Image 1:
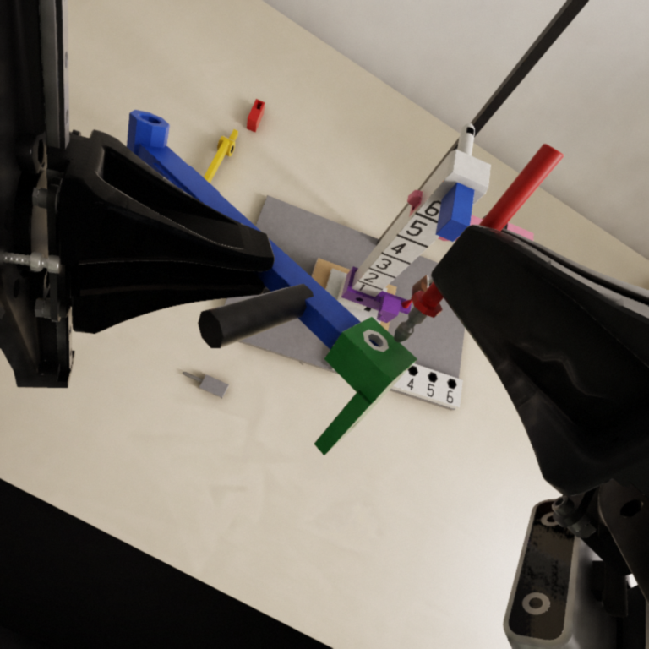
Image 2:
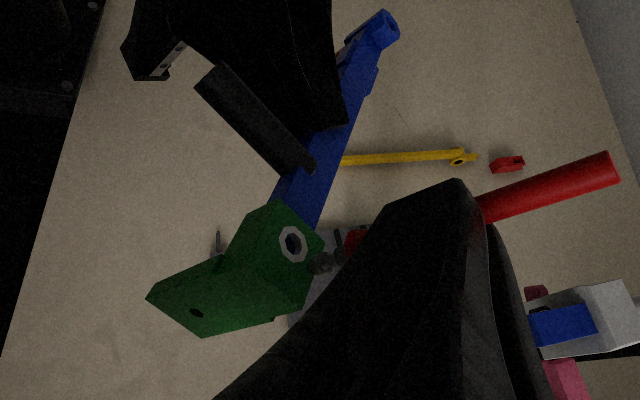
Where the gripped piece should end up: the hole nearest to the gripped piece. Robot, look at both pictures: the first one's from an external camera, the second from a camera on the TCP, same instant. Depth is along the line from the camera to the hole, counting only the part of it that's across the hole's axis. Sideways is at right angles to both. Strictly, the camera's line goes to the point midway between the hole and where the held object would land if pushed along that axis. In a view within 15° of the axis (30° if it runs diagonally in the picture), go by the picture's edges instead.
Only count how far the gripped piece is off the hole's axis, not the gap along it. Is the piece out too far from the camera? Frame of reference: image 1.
Yes

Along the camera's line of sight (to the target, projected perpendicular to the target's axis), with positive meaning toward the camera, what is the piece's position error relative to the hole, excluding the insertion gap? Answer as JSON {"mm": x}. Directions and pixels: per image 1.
{"mm": -5.3}

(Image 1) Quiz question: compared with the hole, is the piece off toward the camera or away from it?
Away from it

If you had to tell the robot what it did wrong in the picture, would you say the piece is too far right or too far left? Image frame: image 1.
I'd say it's too far right.

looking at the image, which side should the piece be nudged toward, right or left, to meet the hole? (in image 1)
left

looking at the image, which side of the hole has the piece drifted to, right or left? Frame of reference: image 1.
right
